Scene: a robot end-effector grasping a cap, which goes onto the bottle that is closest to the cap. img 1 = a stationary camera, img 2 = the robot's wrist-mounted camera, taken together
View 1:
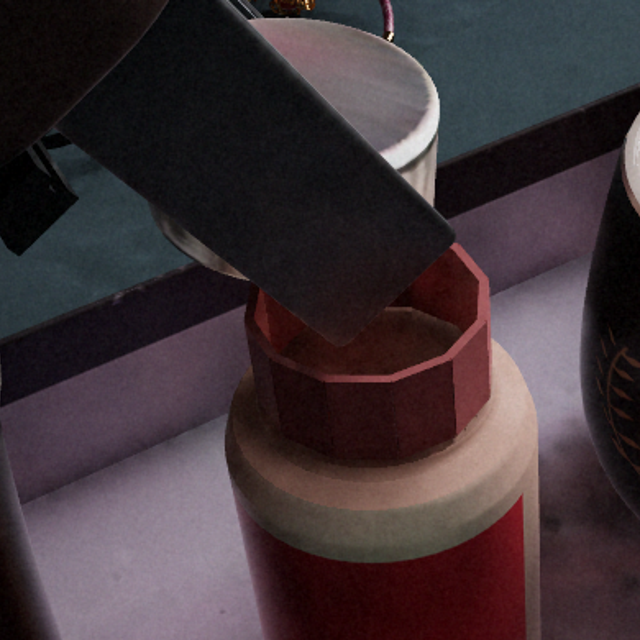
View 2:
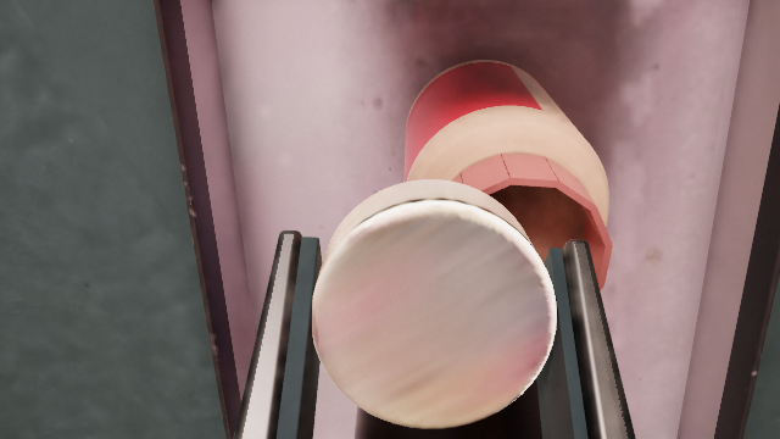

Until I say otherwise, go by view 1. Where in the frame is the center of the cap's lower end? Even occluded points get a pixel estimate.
(292, 202)

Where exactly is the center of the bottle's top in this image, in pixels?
(367, 300)

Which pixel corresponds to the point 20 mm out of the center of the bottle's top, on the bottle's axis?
(355, 186)

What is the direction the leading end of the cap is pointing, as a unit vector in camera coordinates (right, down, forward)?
[-0.11, 0.72, 0.69]

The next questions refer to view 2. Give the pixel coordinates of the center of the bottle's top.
(522, 260)

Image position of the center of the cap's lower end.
(428, 281)

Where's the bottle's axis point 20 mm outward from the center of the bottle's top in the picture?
(540, 313)

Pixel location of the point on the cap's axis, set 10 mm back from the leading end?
(431, 303)

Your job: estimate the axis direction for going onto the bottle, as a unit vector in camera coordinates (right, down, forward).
[0.03, -0.40, 0.92]

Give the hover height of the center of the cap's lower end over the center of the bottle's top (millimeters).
6 mm

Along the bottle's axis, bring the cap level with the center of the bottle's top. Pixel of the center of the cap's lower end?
(428, 266)

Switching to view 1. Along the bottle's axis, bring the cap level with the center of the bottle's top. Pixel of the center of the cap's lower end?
(297, 235)

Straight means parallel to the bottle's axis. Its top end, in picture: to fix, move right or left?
left

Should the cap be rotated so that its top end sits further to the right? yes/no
no

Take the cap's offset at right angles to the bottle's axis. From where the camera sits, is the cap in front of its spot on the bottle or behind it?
behind

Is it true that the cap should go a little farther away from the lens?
No

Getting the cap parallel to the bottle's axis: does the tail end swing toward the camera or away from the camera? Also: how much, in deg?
Toward, 1°

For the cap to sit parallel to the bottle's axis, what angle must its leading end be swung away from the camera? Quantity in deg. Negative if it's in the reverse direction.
+1
